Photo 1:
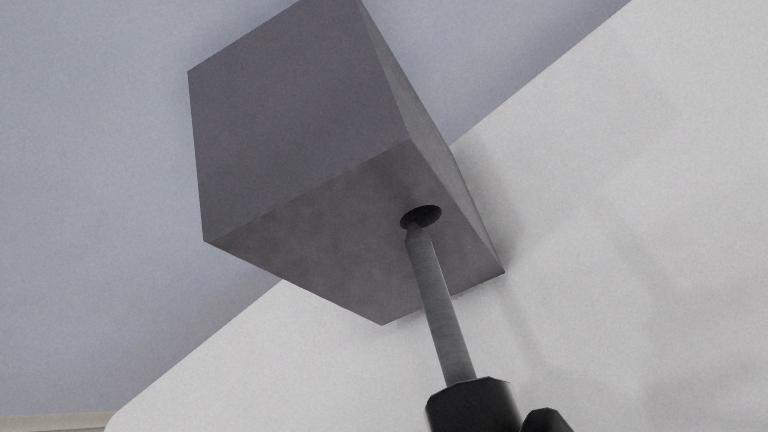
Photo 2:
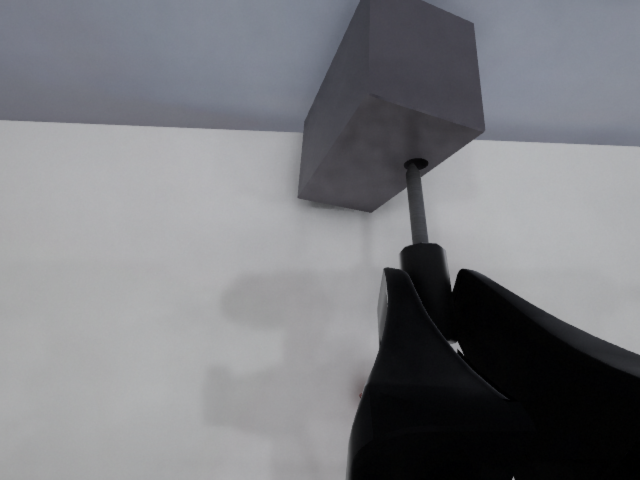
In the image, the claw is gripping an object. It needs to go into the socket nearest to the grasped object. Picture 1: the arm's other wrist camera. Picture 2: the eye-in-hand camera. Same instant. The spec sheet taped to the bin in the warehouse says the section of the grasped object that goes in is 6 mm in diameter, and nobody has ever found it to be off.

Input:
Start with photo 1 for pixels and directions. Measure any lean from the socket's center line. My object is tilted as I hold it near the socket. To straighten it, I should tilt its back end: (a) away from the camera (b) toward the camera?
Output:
a
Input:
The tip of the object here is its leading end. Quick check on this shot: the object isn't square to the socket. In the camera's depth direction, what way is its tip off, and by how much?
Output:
Away from the camera, 7°
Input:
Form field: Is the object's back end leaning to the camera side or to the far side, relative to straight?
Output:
The back end leans 7° to the camera side.
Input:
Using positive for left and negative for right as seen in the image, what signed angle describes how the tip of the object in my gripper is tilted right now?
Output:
-2°
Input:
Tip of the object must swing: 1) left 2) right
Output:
1
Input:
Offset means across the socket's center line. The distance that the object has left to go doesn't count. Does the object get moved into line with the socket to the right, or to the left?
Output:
right
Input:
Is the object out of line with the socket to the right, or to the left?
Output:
left
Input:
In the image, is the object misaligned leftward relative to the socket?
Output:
Yes
